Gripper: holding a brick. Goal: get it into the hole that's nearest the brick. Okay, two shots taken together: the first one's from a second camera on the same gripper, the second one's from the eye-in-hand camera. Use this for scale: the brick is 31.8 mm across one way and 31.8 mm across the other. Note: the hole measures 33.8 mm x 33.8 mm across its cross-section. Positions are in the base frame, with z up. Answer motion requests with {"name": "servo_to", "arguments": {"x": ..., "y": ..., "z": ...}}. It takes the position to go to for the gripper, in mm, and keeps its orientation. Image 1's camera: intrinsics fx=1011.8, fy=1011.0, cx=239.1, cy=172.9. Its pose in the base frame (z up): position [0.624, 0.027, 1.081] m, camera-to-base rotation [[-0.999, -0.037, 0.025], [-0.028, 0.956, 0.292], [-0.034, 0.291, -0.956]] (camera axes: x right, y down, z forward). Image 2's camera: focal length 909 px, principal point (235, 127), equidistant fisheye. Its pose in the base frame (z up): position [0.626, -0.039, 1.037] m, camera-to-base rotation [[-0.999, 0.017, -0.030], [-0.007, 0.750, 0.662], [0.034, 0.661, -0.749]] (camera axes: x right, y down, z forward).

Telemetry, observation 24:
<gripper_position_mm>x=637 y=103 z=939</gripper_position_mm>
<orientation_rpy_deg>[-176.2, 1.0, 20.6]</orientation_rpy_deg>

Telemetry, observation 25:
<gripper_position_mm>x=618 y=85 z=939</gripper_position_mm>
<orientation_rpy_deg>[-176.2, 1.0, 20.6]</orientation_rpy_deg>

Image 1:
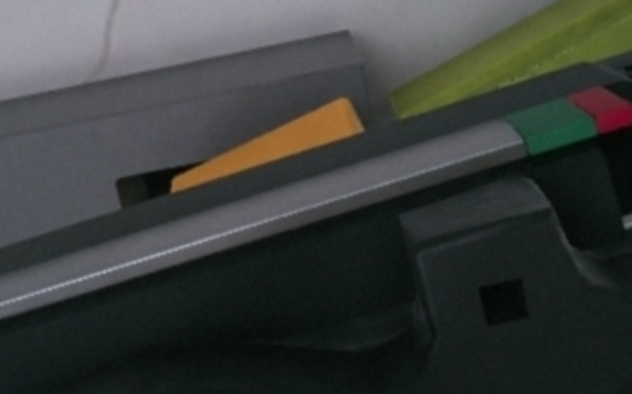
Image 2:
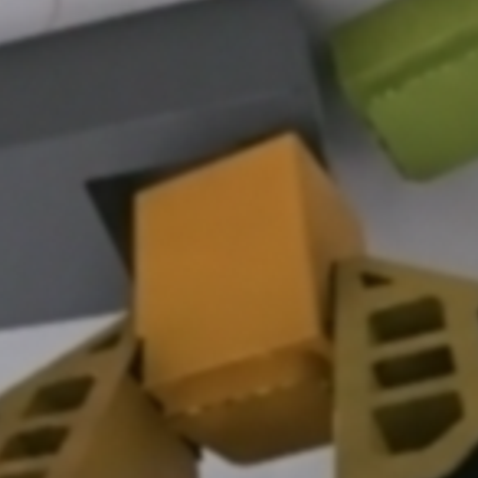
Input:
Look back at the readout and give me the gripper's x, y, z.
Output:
x=618 y=85 z=939
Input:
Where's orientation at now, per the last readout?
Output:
[-176.2, 1.0, 20.6]
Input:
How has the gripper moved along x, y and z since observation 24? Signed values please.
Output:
x=-19 y=-18 z=0
